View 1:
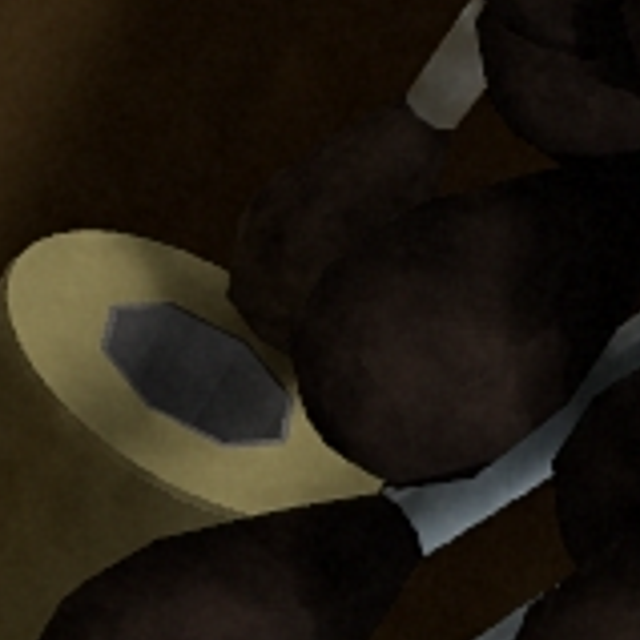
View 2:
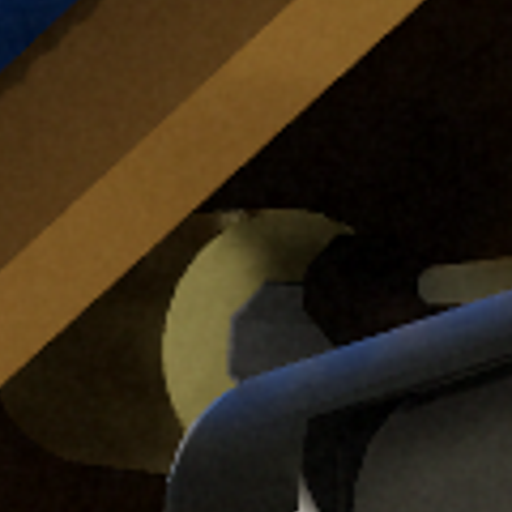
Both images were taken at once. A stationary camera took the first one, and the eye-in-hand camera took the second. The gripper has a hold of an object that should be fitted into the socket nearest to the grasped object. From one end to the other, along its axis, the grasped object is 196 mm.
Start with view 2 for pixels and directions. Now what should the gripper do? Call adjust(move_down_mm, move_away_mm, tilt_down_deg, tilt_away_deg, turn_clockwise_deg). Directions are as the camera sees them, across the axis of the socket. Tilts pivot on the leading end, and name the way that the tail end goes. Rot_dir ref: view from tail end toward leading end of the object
adjust(5.7, -3.7, 2, -3, 0)
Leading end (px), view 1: x=270, y=332
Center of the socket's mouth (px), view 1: x=198, y=374
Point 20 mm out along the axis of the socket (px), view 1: x=342, y=147
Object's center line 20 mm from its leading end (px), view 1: x=431, y=110
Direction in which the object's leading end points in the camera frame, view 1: [-0.53, 0.71, 0.46]
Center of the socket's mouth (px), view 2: x=289, y=347
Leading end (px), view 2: x=332, y=293
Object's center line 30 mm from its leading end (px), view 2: x=489, y=282
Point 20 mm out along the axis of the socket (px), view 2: x=378, y=350
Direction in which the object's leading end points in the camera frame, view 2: [-0.58, 0.11, 0.81]
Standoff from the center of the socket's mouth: 2.1 mm
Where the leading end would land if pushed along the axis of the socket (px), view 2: x=323, y=293
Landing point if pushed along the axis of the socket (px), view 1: x=256, y=355

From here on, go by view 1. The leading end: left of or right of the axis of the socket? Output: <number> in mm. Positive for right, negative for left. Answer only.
+2.6
